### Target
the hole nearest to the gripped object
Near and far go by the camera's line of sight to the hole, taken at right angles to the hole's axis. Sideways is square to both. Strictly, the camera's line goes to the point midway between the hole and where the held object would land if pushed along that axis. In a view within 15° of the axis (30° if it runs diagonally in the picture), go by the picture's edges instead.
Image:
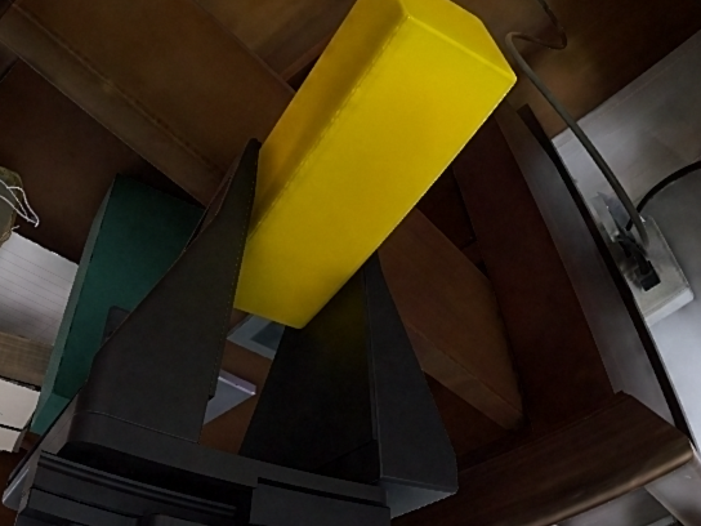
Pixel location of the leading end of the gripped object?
(255, 274)
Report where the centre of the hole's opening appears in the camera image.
(143, 353)
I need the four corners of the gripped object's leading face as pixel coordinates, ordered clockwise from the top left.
(211, 219), (299, 253), (303, 332), (203, 298)
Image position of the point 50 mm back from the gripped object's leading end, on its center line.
(365, 135)
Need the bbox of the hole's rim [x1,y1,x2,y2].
[97, 307, 185, 400]
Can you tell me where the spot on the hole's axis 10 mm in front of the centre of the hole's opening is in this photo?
(154, 339)
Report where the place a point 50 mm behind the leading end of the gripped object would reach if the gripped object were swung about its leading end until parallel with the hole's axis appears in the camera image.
(366, 134)
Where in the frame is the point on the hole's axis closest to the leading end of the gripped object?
(241, 220)
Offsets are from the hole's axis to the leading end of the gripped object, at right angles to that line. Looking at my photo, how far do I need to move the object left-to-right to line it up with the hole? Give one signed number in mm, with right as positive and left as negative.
-11.9 mm
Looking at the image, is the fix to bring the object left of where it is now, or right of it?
The fix is to bring it left.
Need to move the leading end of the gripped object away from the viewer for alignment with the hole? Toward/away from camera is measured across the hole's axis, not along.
yes
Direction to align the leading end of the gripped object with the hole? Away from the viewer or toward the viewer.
away
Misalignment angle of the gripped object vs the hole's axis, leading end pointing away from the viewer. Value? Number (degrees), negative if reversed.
0.7
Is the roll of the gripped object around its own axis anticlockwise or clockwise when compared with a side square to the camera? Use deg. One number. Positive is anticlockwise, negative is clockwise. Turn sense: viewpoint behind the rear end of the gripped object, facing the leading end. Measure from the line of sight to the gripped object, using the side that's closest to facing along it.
27.0
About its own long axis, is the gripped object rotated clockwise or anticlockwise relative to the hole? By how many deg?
anticlockwise, 1.0°
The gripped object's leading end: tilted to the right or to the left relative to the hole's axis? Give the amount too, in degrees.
right, 0.1°
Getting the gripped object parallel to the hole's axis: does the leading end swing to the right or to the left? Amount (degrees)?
left, 0.1°
